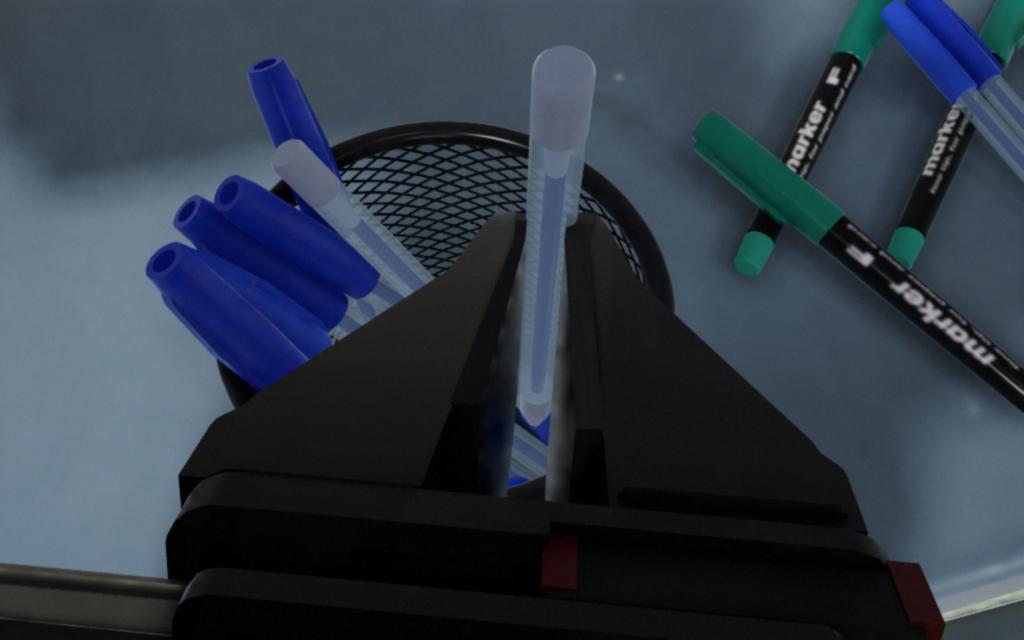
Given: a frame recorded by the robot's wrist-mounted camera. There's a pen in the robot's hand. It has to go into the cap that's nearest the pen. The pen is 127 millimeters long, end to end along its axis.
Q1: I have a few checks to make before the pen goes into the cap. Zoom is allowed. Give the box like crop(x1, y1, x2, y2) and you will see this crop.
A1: crop(450, 370, 660, 580)
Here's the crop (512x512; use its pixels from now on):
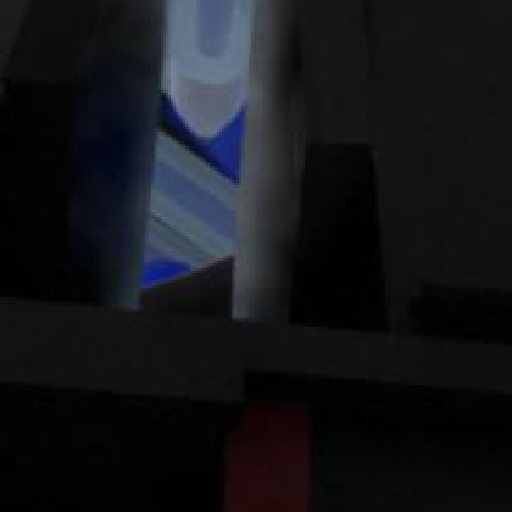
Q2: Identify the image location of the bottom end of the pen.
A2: [203, 142]
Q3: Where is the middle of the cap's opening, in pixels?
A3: [165, 304]
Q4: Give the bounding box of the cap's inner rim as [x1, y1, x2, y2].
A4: [126, 267, 205, 341]
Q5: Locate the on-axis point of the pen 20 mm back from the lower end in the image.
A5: [210, 62]
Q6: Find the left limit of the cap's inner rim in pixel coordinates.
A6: [125, 298]
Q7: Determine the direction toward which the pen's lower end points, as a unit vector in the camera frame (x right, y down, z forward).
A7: [-0.01, 0.42, 0.91]
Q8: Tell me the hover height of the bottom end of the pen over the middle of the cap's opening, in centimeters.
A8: 2.15
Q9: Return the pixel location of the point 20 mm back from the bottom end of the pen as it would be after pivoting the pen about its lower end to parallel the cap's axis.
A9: [218, 44]
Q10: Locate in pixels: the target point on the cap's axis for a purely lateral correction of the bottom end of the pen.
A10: [177, 216]
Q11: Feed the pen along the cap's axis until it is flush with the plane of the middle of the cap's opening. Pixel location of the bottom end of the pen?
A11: [190, 234]
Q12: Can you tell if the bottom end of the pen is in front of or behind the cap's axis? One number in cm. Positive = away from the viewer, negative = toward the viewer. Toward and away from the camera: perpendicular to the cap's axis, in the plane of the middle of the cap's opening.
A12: 0.74
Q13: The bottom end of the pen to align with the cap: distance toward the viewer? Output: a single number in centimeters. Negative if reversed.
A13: 0.74
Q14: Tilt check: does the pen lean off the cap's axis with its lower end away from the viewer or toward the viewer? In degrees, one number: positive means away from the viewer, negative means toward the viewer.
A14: 5.1
